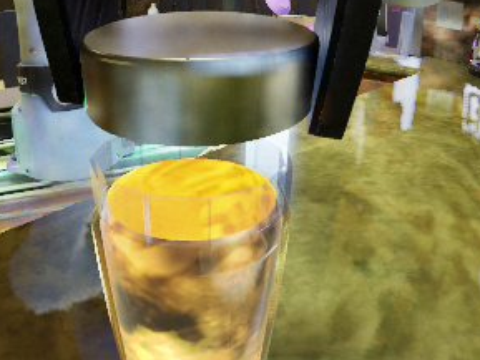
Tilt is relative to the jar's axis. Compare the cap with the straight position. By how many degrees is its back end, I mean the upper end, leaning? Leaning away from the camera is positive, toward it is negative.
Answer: -8.9°
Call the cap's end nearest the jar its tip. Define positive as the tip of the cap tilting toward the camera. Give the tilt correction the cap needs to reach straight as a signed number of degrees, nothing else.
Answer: 8.9
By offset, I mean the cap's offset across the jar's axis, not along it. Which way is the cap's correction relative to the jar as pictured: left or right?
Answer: Left
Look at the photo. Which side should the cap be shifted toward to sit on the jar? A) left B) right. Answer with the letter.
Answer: A
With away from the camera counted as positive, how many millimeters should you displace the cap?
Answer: -4.4 mm
